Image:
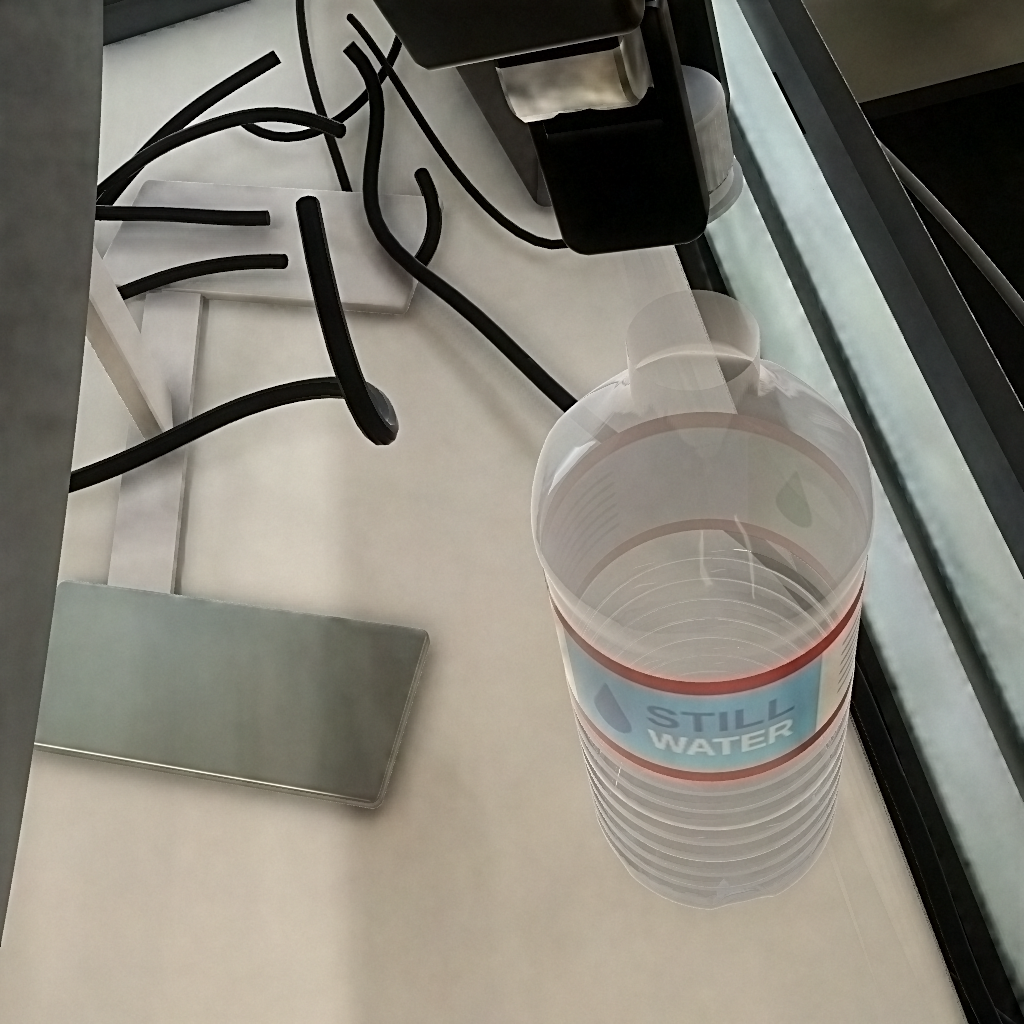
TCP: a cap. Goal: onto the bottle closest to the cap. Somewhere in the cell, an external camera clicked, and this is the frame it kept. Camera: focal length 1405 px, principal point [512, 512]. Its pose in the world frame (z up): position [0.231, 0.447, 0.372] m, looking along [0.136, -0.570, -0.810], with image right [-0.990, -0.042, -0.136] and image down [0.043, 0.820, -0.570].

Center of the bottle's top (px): [694, 385]
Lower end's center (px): [656, 196]
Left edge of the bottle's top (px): [625, 390]
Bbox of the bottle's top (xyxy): [626, 334, 763, 439]
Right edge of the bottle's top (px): [764, 380]
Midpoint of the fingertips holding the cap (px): [655, 182]
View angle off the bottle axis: 39.9 deg
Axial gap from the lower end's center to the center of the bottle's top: 34.6 mm
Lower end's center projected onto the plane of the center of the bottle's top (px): [666, 342]
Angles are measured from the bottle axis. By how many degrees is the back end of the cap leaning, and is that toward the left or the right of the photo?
6.3°, toward the left.
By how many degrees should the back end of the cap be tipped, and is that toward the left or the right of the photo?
6.3°, toward the right.
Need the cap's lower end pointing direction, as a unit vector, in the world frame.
[-0.11, 0.20, -0.97]
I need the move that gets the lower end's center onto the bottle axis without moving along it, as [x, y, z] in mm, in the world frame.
[-4.6, 10.3, 0.0]
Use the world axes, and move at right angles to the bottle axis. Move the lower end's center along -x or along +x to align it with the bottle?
-x
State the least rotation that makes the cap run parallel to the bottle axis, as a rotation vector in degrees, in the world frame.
[-12, -7, 0]
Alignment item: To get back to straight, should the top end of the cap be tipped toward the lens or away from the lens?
The top end should be tipped 11.8° toward the lens.
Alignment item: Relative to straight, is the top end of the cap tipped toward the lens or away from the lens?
The top end is tipped 11.8° away from the lens.
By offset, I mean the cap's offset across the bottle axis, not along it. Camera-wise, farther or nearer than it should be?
Farther
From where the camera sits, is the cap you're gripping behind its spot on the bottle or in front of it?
Behind
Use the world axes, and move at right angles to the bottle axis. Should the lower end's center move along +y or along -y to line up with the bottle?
+y
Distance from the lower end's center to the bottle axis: 11.3 mm
